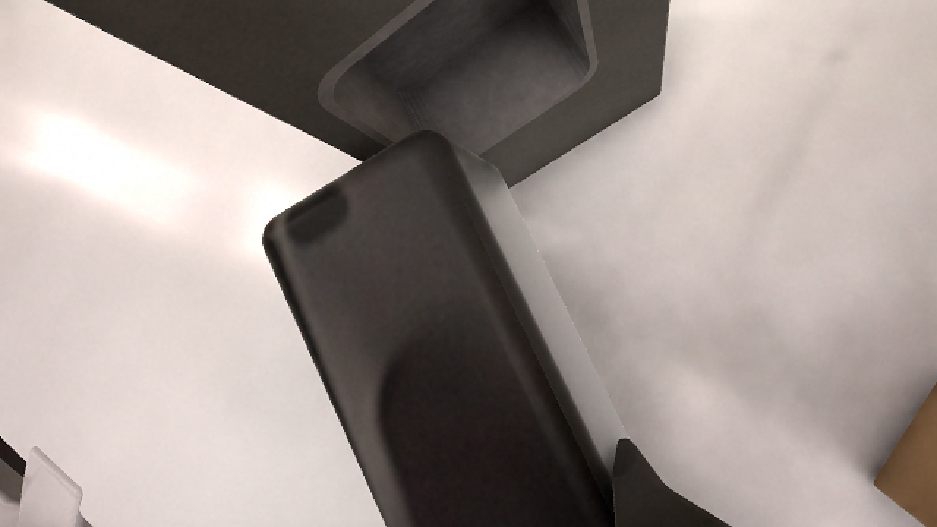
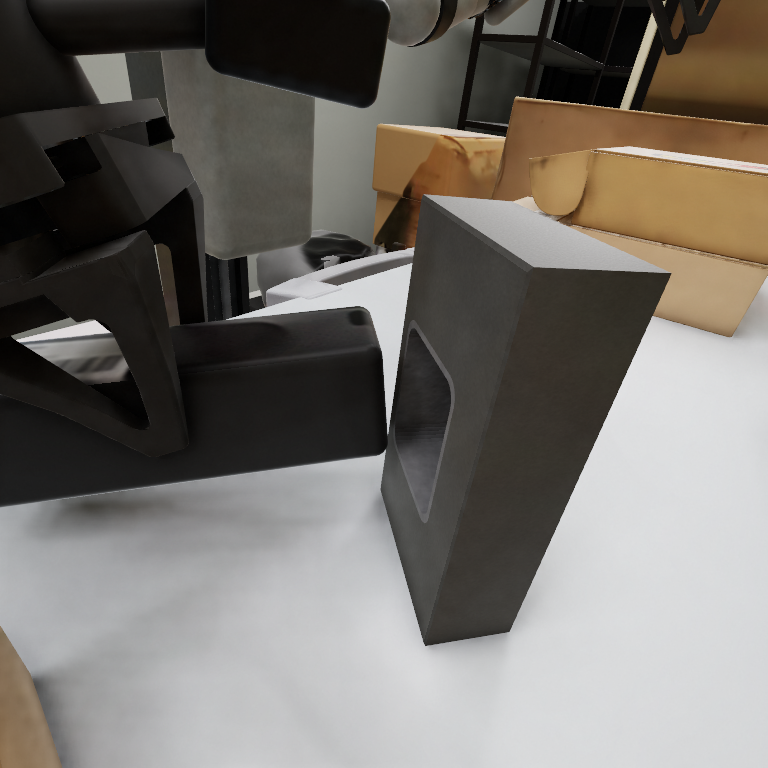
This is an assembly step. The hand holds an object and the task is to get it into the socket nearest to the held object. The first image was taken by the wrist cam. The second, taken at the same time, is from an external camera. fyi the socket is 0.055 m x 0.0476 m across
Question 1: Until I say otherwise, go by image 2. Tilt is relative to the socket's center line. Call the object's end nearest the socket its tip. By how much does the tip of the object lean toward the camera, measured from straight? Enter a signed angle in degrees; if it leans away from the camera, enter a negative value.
8°
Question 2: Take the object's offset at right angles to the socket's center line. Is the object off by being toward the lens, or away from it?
Away from the lens, 25.8 mm.
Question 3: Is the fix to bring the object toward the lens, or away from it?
Toward the lens, 25.8 mm.
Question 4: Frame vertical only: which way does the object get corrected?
Toward the bottom
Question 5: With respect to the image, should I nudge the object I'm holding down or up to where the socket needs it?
down
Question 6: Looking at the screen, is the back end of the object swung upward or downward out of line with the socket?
downward
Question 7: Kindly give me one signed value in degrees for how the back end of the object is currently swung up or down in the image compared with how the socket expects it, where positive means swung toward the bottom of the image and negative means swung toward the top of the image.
+6°
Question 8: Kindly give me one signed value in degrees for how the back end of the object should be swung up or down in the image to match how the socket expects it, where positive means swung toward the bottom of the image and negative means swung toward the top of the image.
-6°
